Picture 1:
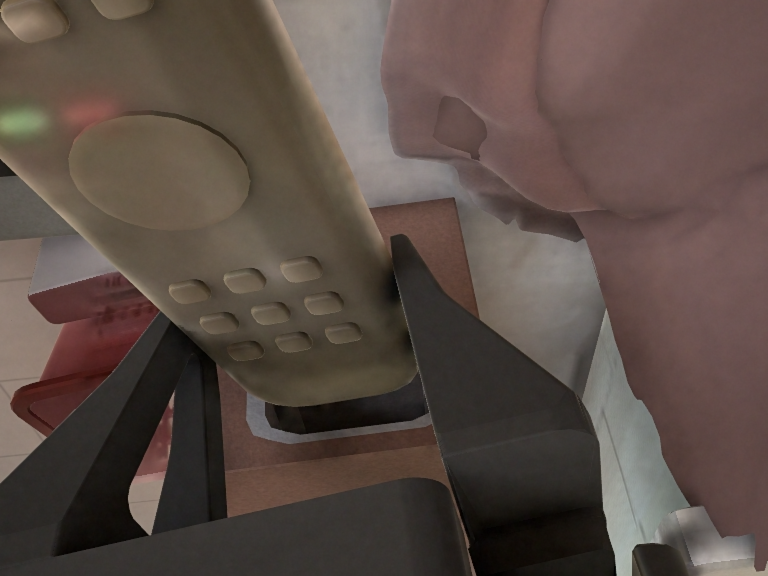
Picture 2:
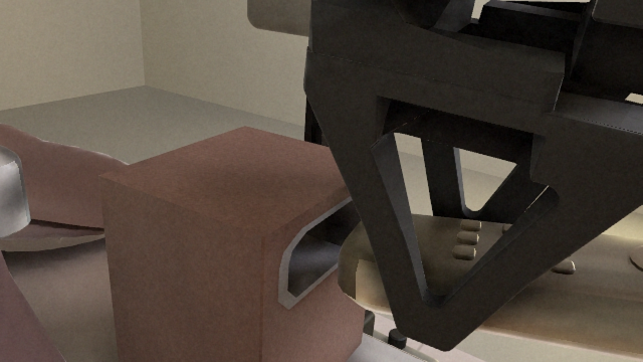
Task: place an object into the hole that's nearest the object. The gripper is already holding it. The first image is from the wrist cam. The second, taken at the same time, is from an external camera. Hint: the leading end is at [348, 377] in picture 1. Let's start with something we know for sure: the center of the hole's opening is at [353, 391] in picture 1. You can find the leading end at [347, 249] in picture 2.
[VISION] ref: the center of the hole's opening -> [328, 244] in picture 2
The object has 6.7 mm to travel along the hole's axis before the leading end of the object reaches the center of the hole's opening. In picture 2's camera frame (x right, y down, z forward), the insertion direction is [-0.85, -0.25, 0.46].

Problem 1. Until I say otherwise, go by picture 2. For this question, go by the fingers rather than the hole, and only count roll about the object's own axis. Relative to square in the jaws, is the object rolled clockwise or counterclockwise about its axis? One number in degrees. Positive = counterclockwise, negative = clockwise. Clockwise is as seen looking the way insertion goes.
-7

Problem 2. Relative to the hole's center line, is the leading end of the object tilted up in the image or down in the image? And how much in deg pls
11° down

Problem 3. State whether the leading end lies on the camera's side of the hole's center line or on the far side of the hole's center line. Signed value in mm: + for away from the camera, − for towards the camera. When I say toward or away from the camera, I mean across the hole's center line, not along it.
0.4

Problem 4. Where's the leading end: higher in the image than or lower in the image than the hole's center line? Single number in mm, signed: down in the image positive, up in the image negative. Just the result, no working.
-0.5

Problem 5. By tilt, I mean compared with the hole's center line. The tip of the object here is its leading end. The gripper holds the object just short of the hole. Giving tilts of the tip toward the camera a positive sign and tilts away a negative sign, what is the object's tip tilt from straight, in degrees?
+6°

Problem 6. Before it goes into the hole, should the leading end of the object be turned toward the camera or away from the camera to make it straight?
away

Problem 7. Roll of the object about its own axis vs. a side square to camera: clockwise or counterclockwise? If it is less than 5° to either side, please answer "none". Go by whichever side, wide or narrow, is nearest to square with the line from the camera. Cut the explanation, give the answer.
Counterclockwise

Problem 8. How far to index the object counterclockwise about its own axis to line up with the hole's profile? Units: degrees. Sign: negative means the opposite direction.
4
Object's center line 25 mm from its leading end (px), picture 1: [312, 329]
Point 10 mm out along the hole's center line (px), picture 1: [348, 369]
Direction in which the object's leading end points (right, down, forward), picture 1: [0.27, 0.51, 0.82]
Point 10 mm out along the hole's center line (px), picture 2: [356, 254]
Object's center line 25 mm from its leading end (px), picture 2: [428, 260]
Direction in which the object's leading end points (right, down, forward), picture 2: [-0.94, -0.09, 0.33]
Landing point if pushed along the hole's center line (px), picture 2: [329, 243]
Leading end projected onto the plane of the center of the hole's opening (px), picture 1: [351, 392]

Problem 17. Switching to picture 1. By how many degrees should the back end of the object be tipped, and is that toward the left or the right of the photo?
12°, toward the right.

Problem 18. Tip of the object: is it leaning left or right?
Right.
